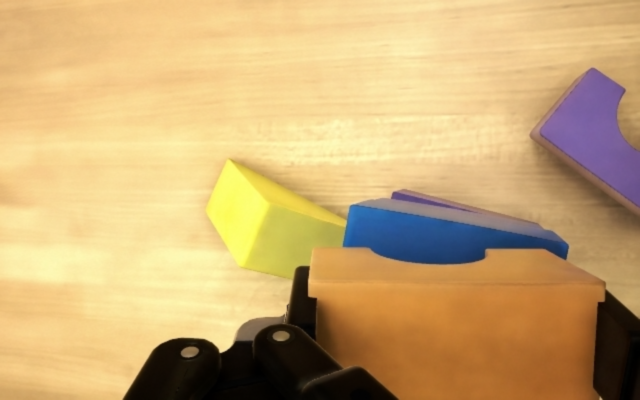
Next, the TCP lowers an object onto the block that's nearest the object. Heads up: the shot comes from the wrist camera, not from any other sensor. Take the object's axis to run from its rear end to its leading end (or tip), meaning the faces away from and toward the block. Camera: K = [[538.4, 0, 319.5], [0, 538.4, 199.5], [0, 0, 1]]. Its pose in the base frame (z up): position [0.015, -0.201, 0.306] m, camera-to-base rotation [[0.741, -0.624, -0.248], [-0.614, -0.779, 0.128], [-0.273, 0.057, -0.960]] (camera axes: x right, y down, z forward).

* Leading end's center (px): (427, 302)
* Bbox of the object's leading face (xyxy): [312, 246, 545, 357]
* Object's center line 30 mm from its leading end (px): (447, 339)
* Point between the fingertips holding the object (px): (431, 285)
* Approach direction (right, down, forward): [0.27, -0.06, 0.96]
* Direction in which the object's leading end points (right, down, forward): [0.01, -0.14, 0.99]
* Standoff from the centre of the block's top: 16.6 mm
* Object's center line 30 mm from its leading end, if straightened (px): (418, 329)
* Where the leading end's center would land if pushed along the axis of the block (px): (430, 291)
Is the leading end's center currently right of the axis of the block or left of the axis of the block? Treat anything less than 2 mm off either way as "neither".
neither
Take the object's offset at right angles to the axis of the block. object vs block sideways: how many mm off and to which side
1.6 mm, left
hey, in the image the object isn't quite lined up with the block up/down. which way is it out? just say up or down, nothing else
up
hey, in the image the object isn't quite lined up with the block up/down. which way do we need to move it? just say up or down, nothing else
down
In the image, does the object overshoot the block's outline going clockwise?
No.
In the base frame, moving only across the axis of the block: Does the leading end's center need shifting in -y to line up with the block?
Yes
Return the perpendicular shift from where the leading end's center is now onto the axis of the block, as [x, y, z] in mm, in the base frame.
[-6.2, -9.9, 0.0]
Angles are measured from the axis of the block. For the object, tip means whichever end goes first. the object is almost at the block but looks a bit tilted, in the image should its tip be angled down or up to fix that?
its tip should be angled down.
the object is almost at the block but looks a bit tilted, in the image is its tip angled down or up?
its tip is angled up.
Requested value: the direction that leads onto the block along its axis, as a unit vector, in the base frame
[0.00, 0.00, -1.00]
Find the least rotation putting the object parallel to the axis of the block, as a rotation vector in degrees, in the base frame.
[-13, -8, 0]
